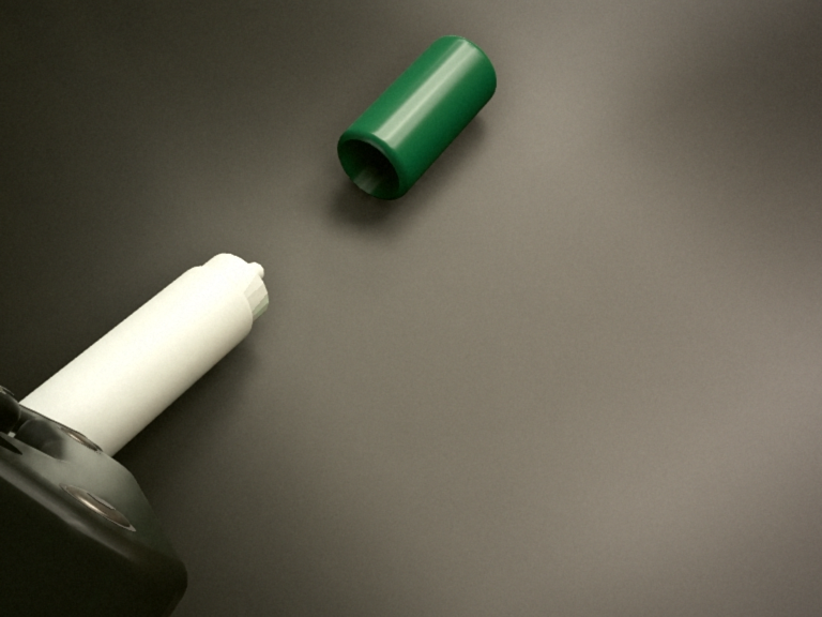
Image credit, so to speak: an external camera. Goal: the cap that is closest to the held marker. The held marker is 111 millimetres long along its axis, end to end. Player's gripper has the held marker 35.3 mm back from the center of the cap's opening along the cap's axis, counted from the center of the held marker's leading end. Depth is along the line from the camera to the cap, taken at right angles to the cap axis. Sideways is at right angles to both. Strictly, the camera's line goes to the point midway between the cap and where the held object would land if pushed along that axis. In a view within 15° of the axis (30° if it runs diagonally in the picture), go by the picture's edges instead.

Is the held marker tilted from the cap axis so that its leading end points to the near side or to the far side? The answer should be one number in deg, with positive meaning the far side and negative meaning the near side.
11

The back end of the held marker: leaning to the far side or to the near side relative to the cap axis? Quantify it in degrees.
11° to the near side

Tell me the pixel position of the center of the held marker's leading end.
(259, 267)

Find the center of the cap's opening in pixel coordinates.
(369, 169)

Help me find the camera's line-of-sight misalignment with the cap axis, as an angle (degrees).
56

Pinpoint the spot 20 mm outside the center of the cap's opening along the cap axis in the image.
(314, 227)

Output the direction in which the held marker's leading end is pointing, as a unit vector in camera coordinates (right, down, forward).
[0.53, -0.54, 0.65]

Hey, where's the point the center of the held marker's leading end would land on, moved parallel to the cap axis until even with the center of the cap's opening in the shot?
(360, 162)
